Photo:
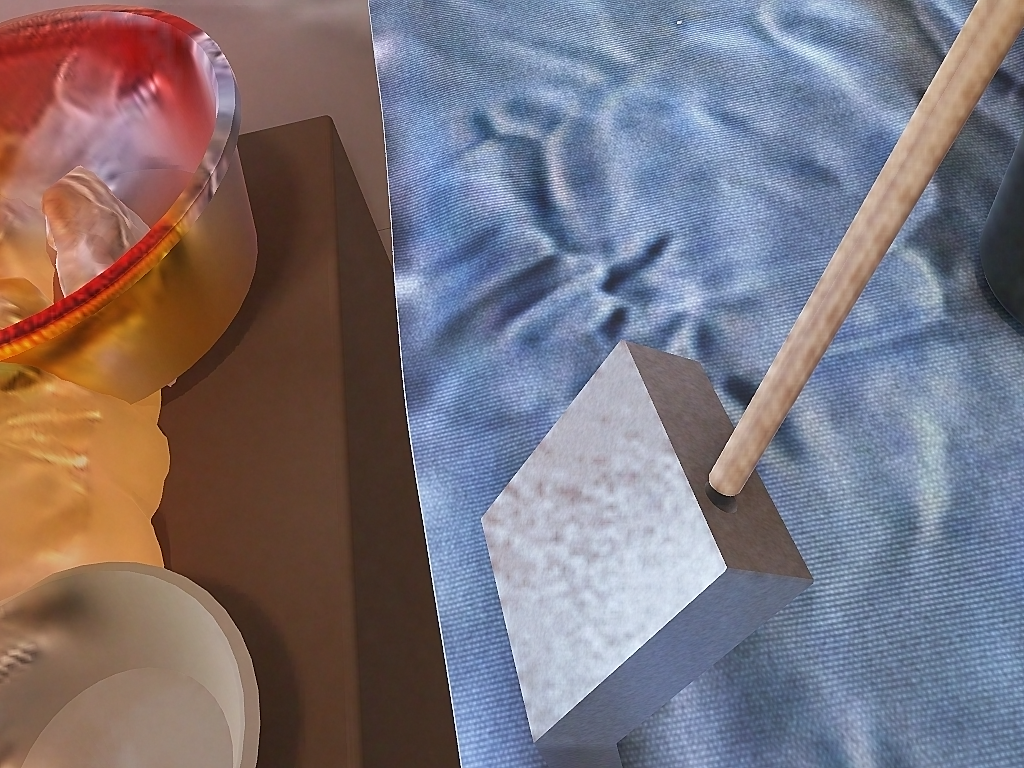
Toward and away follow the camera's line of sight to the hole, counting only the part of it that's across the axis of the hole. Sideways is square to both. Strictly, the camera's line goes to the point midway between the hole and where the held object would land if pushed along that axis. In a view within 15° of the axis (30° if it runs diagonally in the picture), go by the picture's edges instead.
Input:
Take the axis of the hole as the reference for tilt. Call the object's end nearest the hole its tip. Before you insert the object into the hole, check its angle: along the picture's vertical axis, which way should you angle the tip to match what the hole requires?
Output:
Up
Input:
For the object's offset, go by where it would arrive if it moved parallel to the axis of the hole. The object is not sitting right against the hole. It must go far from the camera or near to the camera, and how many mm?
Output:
Far from the camera, by 4 mm.
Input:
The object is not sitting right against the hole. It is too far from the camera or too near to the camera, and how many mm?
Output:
Too near to the camera, by 4 mm.
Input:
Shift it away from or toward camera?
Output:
Away
